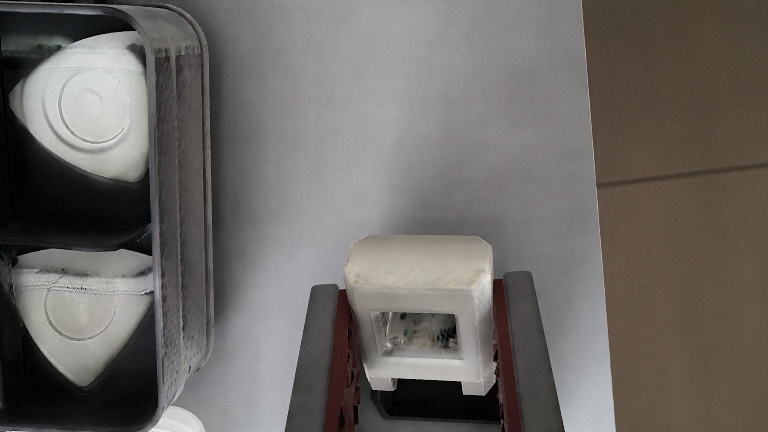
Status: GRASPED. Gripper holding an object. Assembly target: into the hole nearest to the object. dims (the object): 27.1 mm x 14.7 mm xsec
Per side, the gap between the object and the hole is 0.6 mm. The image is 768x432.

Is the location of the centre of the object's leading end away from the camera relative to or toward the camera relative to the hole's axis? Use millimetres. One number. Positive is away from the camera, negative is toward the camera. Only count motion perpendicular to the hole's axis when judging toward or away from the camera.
-0.6
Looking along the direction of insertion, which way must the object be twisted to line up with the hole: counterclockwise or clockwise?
counterclockwise
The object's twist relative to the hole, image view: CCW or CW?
CW
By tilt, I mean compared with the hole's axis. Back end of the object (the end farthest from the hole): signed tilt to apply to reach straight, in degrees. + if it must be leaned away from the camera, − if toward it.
-2°
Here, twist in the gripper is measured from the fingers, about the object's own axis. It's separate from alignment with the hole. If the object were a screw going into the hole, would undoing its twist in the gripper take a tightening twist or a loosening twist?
It would take a loosening twist of 7 degrees.
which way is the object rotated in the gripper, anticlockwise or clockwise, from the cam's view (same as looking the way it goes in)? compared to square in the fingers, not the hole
clockwise
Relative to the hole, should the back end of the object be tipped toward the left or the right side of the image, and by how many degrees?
Toward the right side, 8 degrees
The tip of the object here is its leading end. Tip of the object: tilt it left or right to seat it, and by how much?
Left by 8°
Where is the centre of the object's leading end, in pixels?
[432, 375]
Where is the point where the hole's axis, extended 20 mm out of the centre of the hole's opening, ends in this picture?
[449, 326]
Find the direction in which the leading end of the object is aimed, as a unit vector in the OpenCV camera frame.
[0.13, 0.77, 0.63]
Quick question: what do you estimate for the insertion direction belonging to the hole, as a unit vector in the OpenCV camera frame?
[0.00, 0.73, 0.68]
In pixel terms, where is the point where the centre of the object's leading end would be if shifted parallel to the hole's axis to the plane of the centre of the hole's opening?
[431, 387]
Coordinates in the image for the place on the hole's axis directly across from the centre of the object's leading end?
[445, 374]
